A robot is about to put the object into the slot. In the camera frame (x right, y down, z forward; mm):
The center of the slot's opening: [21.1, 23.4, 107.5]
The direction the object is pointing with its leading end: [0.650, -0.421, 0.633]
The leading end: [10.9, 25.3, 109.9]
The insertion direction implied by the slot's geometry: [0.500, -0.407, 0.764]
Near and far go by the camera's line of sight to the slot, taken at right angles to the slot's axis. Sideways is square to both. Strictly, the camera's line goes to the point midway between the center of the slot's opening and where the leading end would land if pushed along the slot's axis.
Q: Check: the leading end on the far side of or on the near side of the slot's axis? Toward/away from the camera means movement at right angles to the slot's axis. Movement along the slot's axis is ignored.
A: far side
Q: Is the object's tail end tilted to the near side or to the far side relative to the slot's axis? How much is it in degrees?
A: 8° to the far side
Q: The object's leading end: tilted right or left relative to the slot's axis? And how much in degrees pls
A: 8° right
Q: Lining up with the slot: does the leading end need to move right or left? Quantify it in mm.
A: 7.8 mm right
